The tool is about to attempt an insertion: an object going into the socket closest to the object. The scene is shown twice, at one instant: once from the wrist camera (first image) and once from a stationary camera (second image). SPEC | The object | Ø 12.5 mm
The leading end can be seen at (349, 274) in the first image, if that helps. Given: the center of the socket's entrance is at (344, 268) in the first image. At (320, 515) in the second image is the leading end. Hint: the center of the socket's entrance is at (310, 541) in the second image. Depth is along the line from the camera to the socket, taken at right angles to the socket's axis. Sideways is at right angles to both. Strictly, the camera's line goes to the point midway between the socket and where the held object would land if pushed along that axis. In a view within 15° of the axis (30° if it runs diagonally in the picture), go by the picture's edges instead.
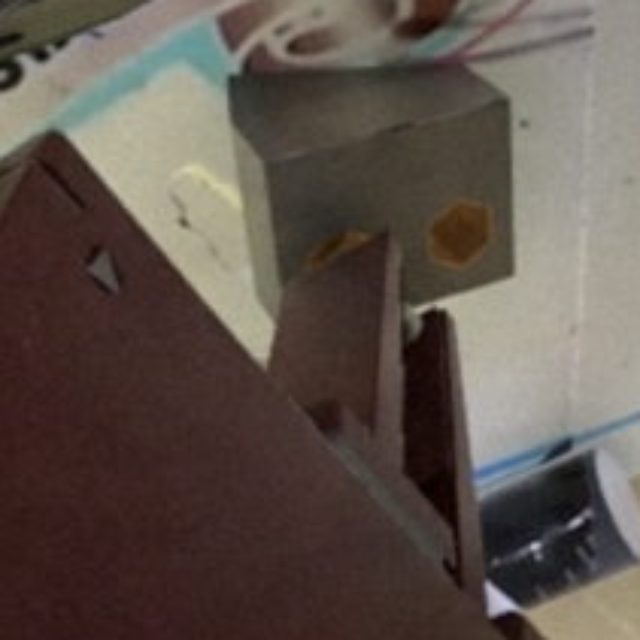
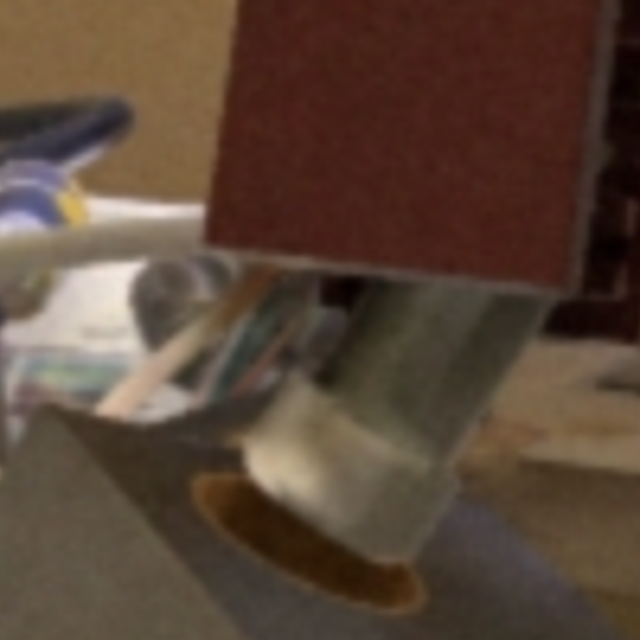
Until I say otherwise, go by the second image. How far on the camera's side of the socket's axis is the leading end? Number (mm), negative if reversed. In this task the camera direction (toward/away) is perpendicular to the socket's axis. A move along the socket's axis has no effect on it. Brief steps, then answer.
The second image: leading end at (320, 515), socket at (310, 541)
The first image: leading end at (349, 274), socket at (344, 268)
Let g be the gap along the axis, d the offset away from the second image's camera, and s the offset to the right in the second image
s ≈ -0.2 mm
In the second image it looks 1.7 mm out along the axis: 0.96 g + 0.3 d = 1.7
In the first image it looks 1.5 mm out along the axis: 0.6 g - 0.75 d - 0.28 s = 1.5
Solving: g = 1.9 mm, d = -0.4 mm
Final answer: 0.4
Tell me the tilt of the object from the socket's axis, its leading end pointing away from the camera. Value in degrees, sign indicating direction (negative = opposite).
-9
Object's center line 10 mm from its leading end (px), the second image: (411, 375)
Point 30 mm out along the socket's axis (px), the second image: (527, 91)
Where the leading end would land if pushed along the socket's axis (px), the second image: (306, 541)
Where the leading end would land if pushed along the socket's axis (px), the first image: (345, 270)
